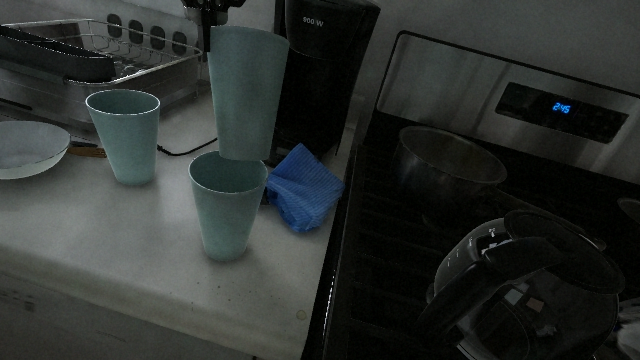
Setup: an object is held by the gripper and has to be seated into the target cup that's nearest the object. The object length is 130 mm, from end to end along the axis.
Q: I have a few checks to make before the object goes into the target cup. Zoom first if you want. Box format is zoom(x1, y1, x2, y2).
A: zoom(110, 0, 390, 280)
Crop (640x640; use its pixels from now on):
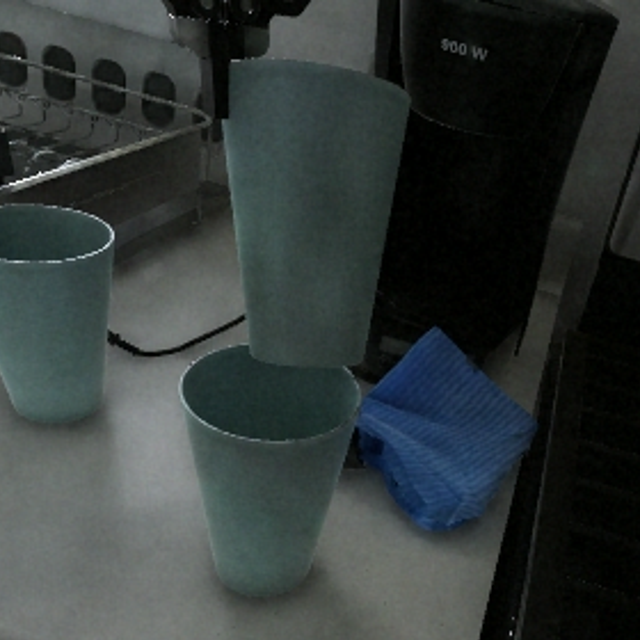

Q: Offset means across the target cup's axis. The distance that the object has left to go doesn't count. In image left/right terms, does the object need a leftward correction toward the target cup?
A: Yes

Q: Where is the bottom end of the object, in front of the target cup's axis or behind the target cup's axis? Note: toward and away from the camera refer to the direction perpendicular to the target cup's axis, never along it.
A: behind

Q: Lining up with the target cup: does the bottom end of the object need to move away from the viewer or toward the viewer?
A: toward

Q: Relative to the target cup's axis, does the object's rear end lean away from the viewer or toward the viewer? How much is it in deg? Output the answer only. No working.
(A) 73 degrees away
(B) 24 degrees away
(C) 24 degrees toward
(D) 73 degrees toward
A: B

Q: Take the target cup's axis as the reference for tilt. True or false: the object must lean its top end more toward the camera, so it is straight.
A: True

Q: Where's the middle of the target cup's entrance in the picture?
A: (274, 387)

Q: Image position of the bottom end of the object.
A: (307, 359)

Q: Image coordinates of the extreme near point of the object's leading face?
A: (307, 367)

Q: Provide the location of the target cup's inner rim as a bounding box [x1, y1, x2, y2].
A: [183, 344, 359, 440]

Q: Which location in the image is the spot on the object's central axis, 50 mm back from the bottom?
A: (311, 260)

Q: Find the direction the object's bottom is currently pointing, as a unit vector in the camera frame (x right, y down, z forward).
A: [-0.08, 0.98, 0.20]

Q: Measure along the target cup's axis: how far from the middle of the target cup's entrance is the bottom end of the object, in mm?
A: 13.4 mm

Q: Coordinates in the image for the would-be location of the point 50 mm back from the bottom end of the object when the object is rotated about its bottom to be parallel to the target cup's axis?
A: (315, 269)

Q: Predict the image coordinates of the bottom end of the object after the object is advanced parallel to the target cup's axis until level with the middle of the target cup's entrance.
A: (305, 381)
